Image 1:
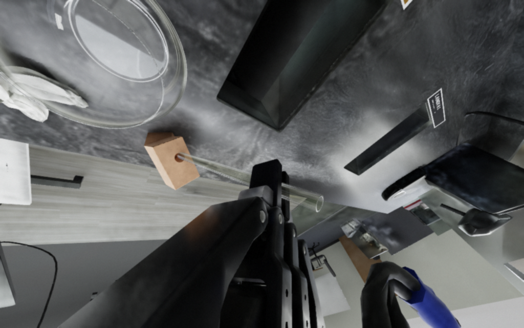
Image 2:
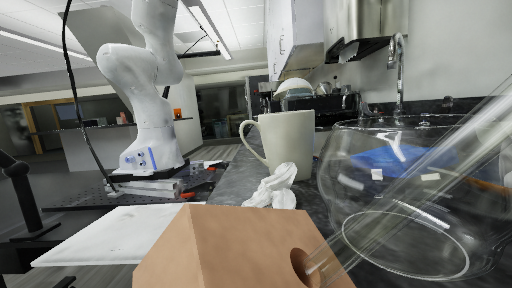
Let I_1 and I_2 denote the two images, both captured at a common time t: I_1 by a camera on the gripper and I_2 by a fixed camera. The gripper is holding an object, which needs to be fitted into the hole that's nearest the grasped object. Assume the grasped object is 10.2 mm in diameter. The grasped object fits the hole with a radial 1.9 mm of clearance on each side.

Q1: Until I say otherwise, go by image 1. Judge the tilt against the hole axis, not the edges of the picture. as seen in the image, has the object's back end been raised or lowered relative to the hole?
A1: it's been lowered.
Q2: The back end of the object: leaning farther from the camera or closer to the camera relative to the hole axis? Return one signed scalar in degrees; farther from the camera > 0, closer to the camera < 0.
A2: -1
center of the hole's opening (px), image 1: (179, 157)
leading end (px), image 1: (181, 155)
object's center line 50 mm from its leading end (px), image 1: (196, 160)
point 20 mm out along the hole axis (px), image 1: (185, 158)
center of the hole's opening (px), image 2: (305, 267)
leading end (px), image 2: (314, 272)
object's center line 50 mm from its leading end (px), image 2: (437, 170)
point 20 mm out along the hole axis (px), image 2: (348, 235)
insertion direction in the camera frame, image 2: [-0.60, 0.73, 0.34]
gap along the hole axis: 1 mm
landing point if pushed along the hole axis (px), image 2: (313, 274)
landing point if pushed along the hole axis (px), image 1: (180, 155)
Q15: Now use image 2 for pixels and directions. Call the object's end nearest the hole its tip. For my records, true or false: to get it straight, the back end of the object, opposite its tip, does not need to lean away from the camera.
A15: False
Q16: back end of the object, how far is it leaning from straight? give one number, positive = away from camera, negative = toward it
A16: -2°
